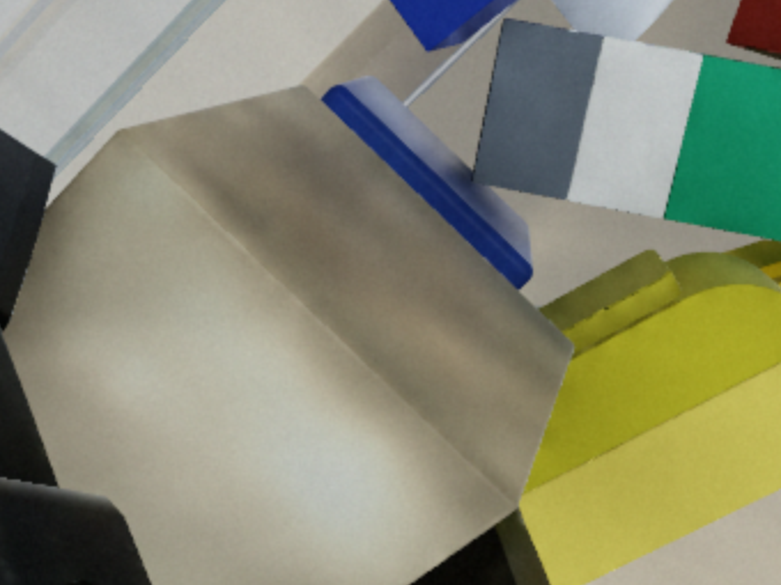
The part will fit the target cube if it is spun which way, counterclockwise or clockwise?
counterclockwise
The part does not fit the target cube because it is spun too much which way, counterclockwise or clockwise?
clockwise
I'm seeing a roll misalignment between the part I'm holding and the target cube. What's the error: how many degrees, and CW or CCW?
4.2° CW
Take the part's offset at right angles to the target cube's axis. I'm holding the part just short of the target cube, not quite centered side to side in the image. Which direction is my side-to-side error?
Rightward.
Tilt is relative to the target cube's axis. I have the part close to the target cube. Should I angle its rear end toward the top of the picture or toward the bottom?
Top
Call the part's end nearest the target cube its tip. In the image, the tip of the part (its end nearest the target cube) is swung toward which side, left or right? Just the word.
right
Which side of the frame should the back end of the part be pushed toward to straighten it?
Right
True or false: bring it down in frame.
True
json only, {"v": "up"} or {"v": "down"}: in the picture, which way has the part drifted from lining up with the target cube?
{"v": "up"}
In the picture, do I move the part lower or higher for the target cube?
Move it lower in the picture.
